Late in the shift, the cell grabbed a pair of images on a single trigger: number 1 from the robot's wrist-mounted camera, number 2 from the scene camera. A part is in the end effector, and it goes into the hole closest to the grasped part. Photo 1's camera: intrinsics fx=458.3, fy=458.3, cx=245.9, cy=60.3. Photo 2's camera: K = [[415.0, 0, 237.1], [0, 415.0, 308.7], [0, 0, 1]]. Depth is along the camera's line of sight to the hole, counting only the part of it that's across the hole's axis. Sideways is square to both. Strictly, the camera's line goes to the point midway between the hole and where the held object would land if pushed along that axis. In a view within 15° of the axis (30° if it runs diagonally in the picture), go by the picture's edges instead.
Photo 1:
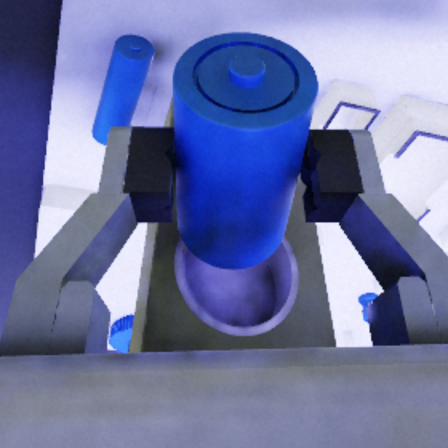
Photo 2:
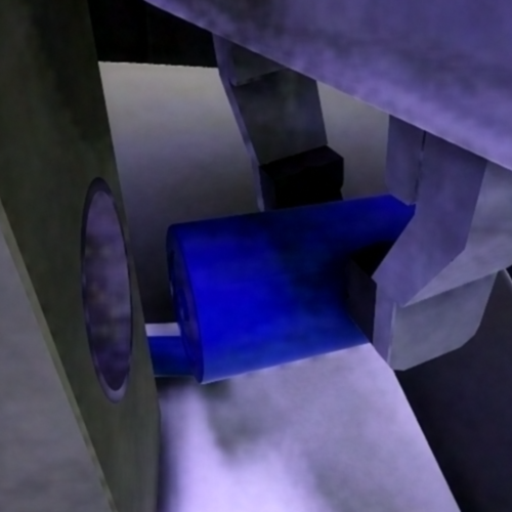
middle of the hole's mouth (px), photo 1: (238, 263)
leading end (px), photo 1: (232, 217)
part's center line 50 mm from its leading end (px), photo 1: (244, 99)
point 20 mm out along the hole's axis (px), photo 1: (258, 230)
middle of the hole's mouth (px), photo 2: (113, 292)
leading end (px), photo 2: (180, 306)
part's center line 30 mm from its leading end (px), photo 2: (310, 281)
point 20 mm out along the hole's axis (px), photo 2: (221, 286)
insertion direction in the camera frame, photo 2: [-0.99, 0.06, -0.08]
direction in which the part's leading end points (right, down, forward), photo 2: [-0.95, 0.19, -0.25]
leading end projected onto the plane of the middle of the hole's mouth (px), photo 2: (123, 309)
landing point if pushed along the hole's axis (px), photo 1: (222, 236)
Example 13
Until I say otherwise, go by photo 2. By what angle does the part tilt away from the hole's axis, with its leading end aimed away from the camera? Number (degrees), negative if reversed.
-10
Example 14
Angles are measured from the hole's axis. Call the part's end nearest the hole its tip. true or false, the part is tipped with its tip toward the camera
true
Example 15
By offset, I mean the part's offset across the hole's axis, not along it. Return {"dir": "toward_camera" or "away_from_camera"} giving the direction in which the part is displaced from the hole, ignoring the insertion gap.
{"dir": "away_from_camera"}
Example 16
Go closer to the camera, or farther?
Closer.
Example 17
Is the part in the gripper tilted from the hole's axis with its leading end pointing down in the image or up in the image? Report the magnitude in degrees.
down, 7°
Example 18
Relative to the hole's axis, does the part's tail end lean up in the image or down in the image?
up
